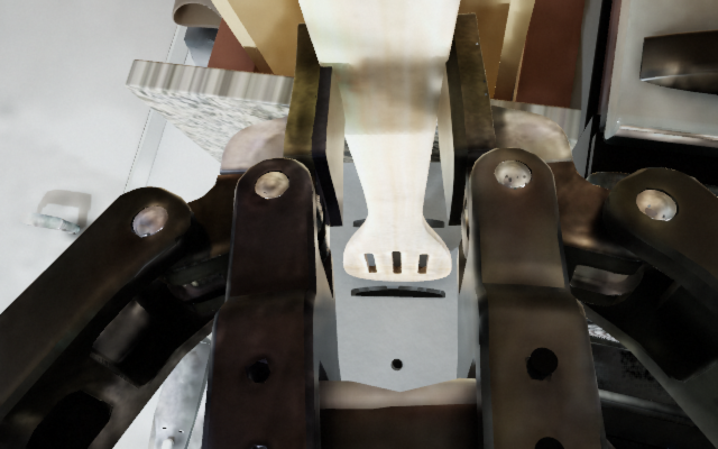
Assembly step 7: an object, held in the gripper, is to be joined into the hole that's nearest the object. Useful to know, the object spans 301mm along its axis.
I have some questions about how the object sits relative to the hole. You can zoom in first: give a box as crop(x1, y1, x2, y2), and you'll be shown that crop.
crop(290, 150, 500, 360)
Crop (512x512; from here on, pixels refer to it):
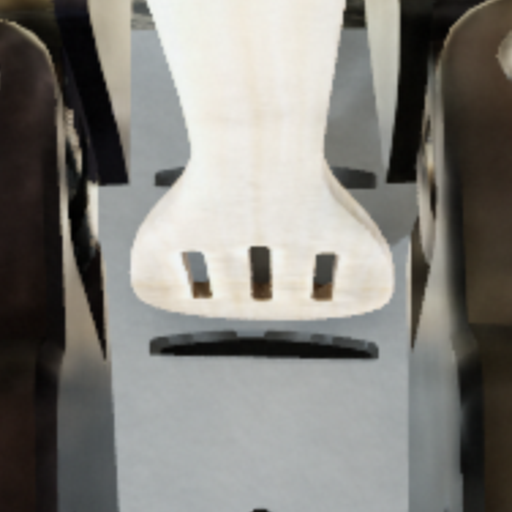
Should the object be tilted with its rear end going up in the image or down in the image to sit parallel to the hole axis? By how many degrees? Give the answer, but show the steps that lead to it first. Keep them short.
Leading end at [262, 312]
50 mm back along its center line: [261, 268]
If it were straight, that would be at [256, 285]
The difference has a component of 16.2 px up in the image
At about 4.72 px/mm, that's 16.2 / 4.72 = 3.4 mm
Its rear end leans asin(3.4 / 50) = 4° that way, so its leading end points down in the image
Answer: 4° down
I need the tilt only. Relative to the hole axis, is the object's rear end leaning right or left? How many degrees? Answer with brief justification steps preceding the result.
Leading end at [262, 312]
50 mm back along its center line: [261, 268]
If it were straight, that would be at [256, 285]
The difference has a component of 4.7 px right
At about 4.74 px/mm, that's 4.7 / 4.74 = 1.0 mm
Its rear end leans asin(1.0 / 50) = 1° that way, so its leading end points left
Answer: 1° right
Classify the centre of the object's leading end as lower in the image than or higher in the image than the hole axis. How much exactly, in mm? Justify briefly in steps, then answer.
Leading end at [262, 312], hole at [262, 343]
Gap along the axis ≈ 1.4 mm
Pushed straight in, it lands at [262, 313]
Its miss has a component of 30.2 px up in the image
Scale that way ≈ 4.01 px/mm
Offset = 30.2 / 4.01 = 7.5 mm
Answer: 7.5 mm higher
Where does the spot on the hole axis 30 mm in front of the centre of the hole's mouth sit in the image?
[259, 331]
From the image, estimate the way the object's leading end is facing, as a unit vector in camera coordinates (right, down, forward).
[0.08, 0.29, 0.95]
